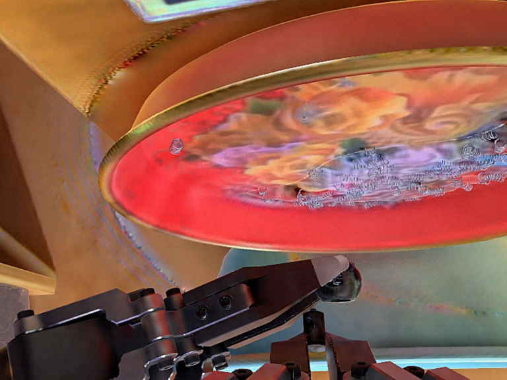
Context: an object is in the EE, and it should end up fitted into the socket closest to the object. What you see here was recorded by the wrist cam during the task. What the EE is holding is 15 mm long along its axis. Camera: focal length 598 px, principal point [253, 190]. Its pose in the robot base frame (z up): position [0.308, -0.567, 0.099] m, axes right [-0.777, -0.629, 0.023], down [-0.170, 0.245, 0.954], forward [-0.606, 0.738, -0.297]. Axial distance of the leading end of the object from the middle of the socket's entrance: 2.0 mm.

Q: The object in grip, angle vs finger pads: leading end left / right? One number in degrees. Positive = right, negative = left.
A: 0
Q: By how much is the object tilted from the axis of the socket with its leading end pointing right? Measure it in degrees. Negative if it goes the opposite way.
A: -1
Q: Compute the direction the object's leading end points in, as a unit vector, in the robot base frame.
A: [-0.19, 0.20, -0.96]
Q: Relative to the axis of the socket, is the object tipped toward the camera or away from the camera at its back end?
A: toward
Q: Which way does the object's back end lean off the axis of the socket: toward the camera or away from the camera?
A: toward
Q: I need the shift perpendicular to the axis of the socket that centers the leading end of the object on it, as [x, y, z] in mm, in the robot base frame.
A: [-0.8, -12.8, 0.0]
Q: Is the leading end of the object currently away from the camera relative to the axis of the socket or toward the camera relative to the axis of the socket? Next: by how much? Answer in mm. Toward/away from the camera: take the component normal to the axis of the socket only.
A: Hard to tell from this view: probably between 3.0 mm away and 16.0 mm away. A closer look or another angle would help.
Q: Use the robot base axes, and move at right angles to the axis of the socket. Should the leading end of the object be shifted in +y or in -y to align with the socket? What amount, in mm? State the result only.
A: 12.8 mm -y
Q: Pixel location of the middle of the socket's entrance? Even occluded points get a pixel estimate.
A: [338, 300]
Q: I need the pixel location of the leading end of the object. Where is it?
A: [313, 309]
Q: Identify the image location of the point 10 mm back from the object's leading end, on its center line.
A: [314, 334]
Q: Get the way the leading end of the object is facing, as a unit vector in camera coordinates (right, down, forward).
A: [0.00, -0.84, 0.55]
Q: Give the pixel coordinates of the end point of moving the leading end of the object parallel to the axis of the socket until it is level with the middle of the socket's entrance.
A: [312, 304]
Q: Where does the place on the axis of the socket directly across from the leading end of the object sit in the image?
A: [338, 306]
